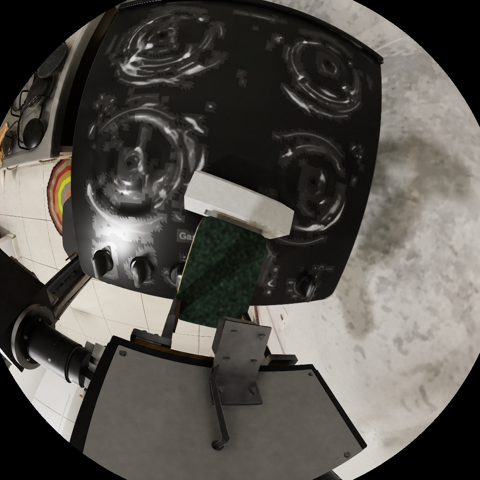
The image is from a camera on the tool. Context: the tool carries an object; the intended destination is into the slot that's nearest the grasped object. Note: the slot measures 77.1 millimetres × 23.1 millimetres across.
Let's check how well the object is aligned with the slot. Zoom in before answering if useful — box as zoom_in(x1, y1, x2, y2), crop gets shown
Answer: zoom_in(170, 120, 390, 340)
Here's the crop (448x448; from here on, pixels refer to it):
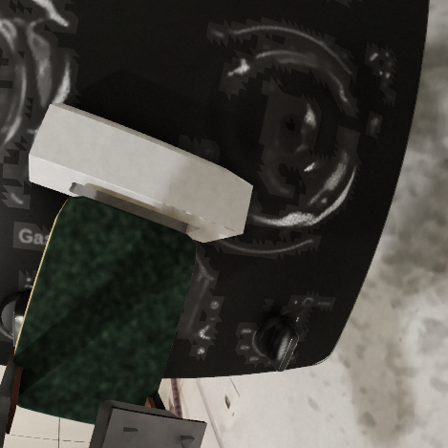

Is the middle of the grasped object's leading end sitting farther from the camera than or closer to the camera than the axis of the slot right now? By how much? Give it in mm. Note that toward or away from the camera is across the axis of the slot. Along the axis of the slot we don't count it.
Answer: 14 mm closer

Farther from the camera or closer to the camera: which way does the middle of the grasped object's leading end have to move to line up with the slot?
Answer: Farther

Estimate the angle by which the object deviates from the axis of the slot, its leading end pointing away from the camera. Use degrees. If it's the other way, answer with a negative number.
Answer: -1
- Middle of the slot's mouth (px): (133, 209)
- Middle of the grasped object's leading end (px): (132, 216)
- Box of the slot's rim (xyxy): [68, 181, 201, 233]
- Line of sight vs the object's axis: 77°
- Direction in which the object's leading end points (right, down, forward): [0.28, -0.94, 0.17]
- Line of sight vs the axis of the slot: 75°

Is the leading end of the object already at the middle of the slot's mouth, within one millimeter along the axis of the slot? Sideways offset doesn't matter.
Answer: No
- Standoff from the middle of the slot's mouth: 8 mm
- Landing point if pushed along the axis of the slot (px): (137, 203)
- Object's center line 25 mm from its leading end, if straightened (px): (119, 261)
